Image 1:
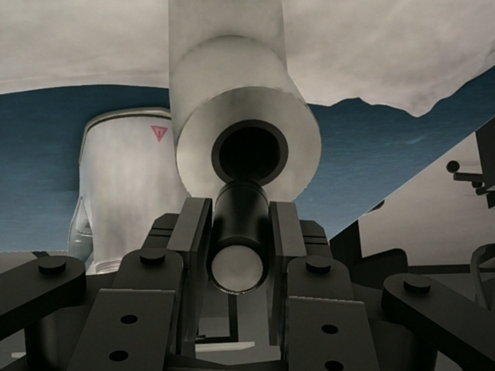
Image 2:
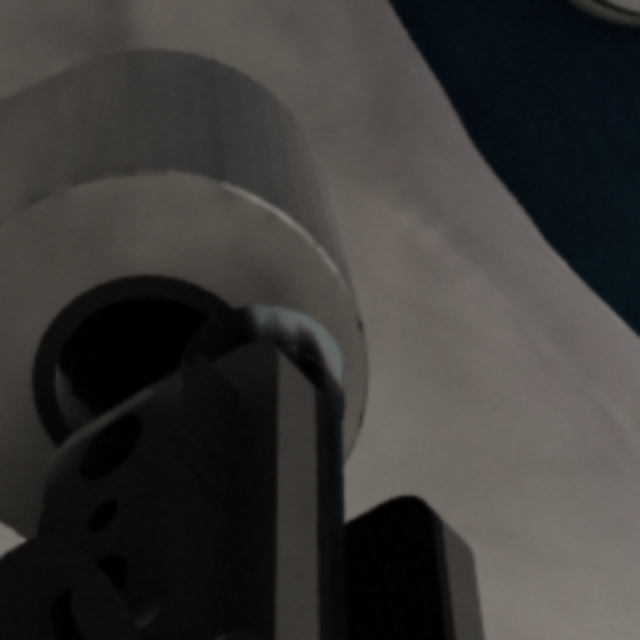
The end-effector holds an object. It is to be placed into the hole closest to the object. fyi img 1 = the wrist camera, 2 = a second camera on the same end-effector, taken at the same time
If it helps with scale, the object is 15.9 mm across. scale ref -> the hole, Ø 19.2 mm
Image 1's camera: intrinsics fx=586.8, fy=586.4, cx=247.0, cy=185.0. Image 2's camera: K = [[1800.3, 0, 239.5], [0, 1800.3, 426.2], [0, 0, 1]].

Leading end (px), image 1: (242, 203)
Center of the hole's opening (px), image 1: (250, 155)
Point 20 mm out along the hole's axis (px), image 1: (261, 188)
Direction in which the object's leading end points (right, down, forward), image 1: [0.02, -0.31, 0.95]
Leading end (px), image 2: (262, 368)
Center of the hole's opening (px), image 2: (148, 384)
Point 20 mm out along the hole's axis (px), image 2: (146, 471)
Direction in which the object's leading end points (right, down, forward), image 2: [0.02, -0.65, 0.76]
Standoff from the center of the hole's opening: 8 mm
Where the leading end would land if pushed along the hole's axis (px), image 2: (258, 336)
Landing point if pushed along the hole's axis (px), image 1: (238, 189)
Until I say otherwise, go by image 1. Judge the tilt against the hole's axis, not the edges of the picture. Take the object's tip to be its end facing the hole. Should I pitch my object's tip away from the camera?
No.
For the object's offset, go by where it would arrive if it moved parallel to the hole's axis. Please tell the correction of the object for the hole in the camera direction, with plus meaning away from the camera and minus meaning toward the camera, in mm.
-11 mm
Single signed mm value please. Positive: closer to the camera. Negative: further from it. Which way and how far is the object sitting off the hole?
-11
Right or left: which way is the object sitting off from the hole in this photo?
left
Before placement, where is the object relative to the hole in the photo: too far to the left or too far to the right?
It's too far to the left.
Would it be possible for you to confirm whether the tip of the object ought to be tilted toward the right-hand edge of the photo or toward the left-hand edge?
It ought to be tilted toward the left-hand edge.
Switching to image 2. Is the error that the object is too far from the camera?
No
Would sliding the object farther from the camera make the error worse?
No
